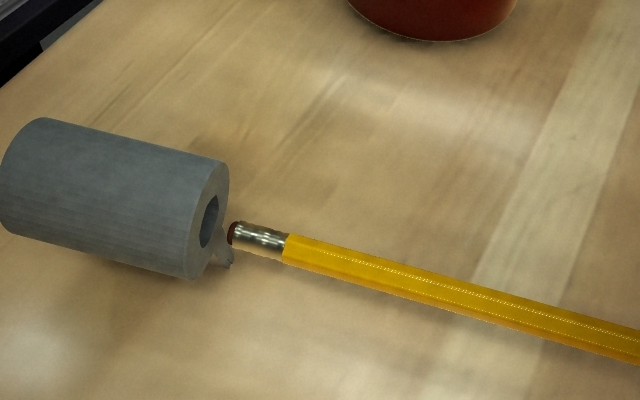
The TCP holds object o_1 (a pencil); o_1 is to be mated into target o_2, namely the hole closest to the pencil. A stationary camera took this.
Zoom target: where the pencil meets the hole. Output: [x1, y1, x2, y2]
[190, 140, 360, 310]
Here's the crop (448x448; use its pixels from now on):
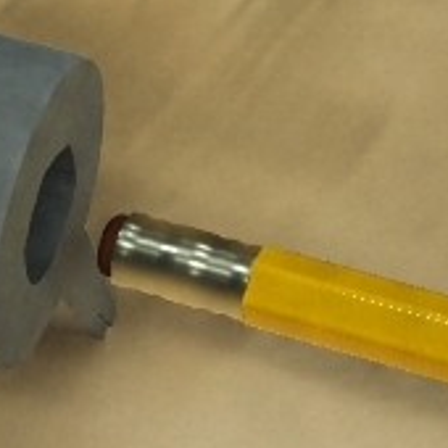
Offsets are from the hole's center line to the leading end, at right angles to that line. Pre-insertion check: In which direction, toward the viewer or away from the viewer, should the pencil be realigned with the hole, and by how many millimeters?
Toward the viewer, 8 mm
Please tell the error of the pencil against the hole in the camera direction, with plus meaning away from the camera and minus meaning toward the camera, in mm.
+8 mm
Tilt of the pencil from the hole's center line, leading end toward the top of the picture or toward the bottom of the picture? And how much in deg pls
Up, 1 degree
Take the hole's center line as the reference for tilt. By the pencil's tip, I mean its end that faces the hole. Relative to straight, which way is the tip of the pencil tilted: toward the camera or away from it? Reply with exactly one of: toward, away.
away
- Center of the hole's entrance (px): (51, 213)
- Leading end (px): (106, 242)
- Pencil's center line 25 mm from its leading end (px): (356, 313)
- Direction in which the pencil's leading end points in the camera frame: [-0.95, -0.25, 0.17]
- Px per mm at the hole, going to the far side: 2.7
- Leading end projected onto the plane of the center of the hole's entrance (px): (66, 232)
